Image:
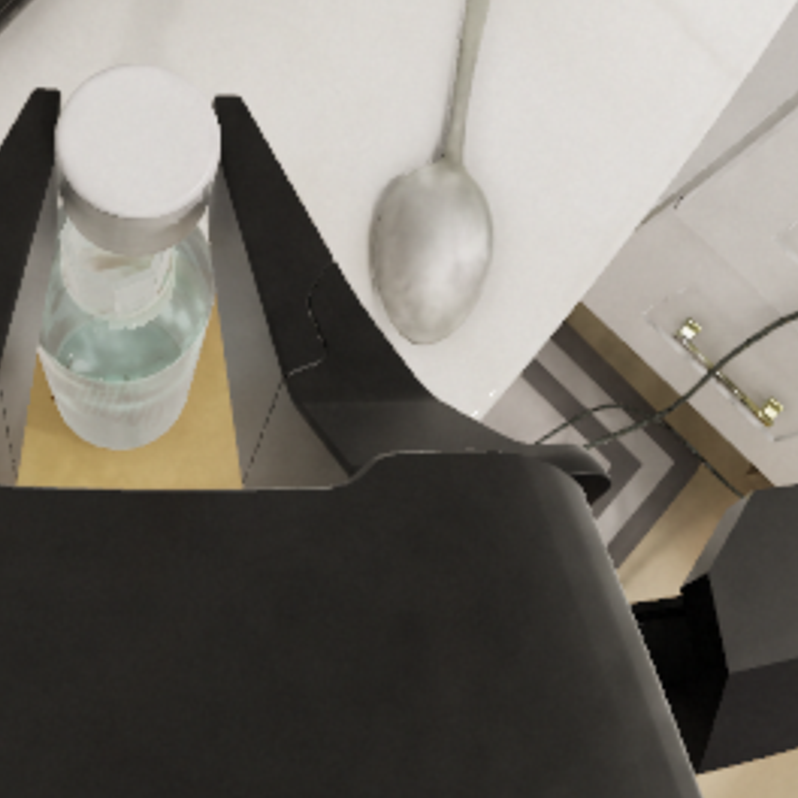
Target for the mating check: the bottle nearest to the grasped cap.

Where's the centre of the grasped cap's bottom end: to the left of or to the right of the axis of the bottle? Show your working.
Bottom at [134, 183], bottle at [115, 236]
Gap along the axis ≈ 10.4 mm
Pushed straight on, it lands at [134, 206]
Its miss has a component of 18.7 px to the right
Scale that way ≈ 6.21 px/mm
Offset = 18.7 / 6.21 = 3.0 mm
So: Right

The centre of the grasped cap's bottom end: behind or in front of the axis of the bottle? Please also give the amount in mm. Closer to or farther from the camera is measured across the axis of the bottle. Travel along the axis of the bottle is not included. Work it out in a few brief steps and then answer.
Bottom at [134, 183], bottle at [115, 236]
Gap along the axis ≈ 10.4 mm
Pushed straight on, it lands at [134, 206]
Its miss has a component of 29.6 px away from the viewer
Scale that way ≈ 5.87 px/mm
Offset = 29.6 / 5.87 = 5.0 mm
So: Behind, 5.0 mm

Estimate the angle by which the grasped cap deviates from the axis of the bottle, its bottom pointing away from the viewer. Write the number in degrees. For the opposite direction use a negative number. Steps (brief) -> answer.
If it were straight, the grasped cap would be seen about 21° from end-on
It's seen about 17° from end-on
Its upper end leans 21 - 17 = 4° toward the viewer, so its bottom points away from the viewer
So: 4
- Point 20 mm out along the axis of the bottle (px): [114, 192]
